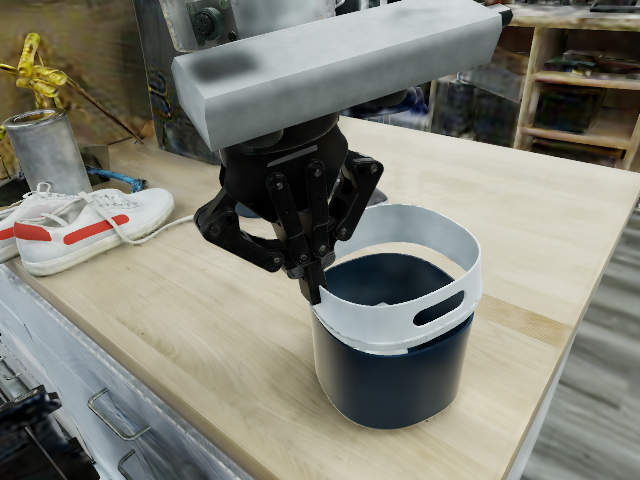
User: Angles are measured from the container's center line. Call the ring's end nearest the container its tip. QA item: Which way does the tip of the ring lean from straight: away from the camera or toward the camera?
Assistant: The tip leans 2° away from the camera.

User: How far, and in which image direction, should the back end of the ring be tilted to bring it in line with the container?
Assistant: 6° to the right

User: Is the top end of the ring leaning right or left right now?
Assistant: Left

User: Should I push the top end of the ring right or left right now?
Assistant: Right

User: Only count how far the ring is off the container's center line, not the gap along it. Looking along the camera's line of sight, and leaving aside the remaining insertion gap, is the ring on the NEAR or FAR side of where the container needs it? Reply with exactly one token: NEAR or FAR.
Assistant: NEAR
